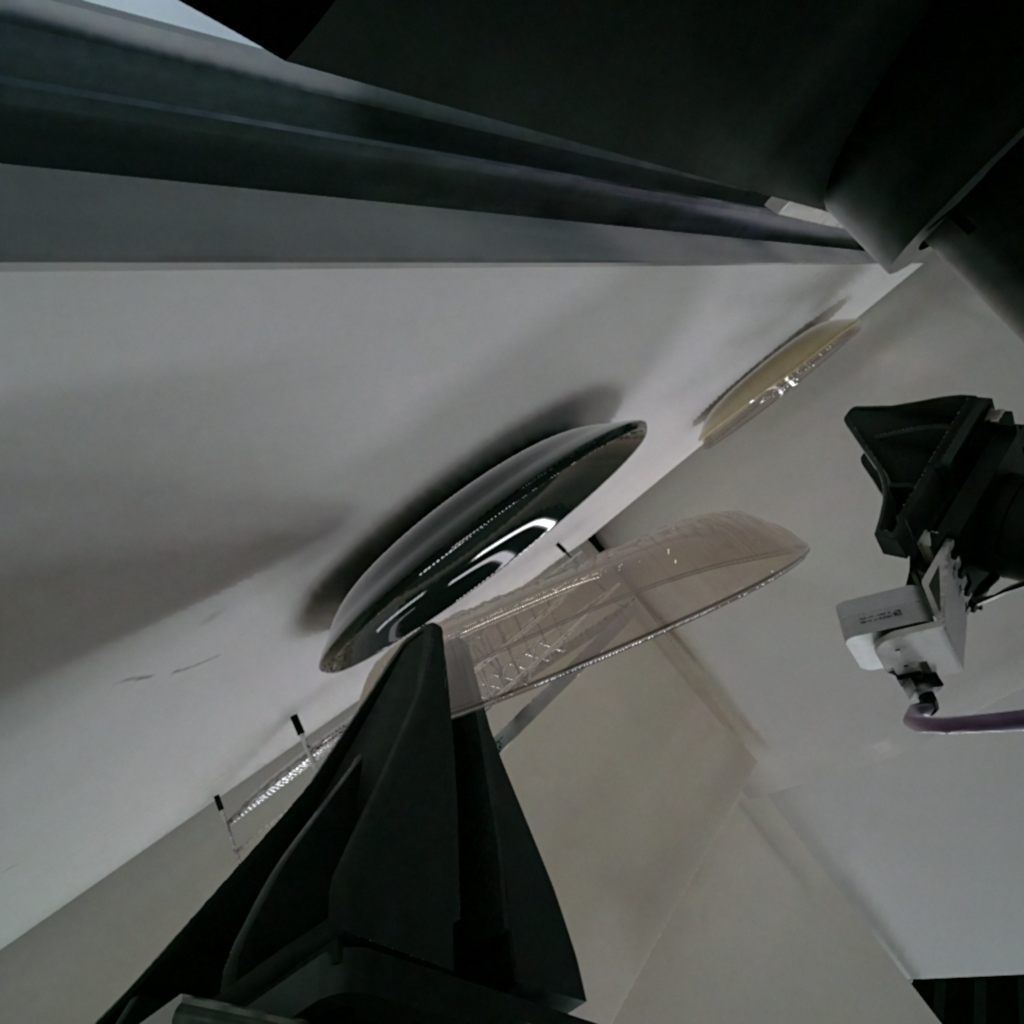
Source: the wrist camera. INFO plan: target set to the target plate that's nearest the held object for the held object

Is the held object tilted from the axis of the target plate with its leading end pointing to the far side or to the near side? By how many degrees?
1 deg to the near side
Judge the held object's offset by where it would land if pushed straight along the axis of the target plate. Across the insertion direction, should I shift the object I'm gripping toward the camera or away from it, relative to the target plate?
I should shift it away from the camera.
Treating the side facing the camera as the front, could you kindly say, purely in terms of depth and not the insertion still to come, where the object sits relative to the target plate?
In front of it
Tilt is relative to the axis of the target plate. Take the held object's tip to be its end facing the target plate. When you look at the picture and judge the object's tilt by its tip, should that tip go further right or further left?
The tip should go further left.
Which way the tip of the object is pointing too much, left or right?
It points too much to the right.
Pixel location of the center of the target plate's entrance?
[494, 552]
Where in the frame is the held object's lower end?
[547, 576]
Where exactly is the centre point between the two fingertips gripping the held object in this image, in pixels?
[405, 663]
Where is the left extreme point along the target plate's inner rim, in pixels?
[345, 666]
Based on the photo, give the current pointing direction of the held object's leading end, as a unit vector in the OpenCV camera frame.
[-0.38, -0.91, 0.14]
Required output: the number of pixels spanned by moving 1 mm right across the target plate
2.5
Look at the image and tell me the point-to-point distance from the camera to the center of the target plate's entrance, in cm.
24.4 cm
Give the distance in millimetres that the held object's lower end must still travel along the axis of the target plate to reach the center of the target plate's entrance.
21 mm
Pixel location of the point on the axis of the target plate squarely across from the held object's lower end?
[526, 595]
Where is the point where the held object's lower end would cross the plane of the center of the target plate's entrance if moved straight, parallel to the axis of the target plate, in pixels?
[510, 528]
